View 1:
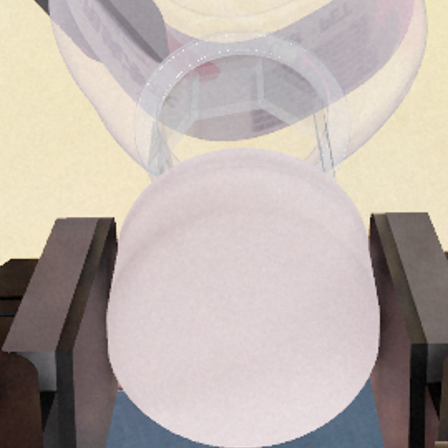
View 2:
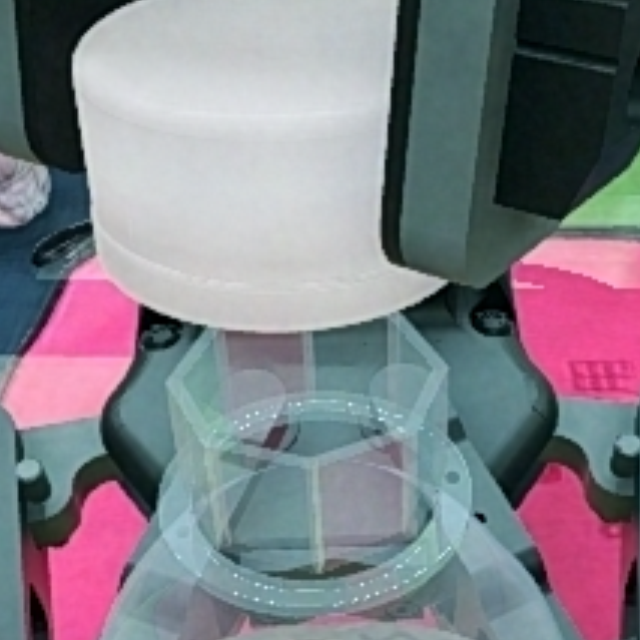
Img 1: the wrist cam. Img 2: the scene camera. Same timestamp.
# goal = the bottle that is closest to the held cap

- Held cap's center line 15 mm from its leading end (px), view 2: (278, 61)
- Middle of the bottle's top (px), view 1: (244, 183)
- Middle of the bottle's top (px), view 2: (308, 373)
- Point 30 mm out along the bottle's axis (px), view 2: (287, 72)
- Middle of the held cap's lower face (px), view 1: (243, 261)
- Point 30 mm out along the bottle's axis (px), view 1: (245, 317)
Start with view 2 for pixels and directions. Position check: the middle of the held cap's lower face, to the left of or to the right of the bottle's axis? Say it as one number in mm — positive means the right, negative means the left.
-1
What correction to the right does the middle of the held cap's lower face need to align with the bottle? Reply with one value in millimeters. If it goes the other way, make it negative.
+1
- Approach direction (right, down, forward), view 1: [-0.05, -0.40, 0.92]
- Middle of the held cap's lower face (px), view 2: (286, 231)
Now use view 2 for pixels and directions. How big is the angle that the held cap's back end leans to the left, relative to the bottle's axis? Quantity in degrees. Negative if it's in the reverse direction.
-1
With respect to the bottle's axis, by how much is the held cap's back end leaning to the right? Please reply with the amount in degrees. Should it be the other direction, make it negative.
+1
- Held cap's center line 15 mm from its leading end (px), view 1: (243, 330)
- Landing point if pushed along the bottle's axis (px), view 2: (298, 381)
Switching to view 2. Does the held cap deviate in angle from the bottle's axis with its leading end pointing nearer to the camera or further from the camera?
Nearer
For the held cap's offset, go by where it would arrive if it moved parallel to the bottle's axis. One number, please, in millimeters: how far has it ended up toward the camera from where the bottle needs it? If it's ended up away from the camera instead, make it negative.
+1 mm
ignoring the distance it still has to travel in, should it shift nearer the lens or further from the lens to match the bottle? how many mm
further from the lens, 1 mm
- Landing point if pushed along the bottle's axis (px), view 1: (243, 193)
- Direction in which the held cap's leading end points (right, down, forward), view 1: [-0.04, -0.36, 0.93]
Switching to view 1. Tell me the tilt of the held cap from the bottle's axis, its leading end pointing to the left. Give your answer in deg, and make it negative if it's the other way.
0
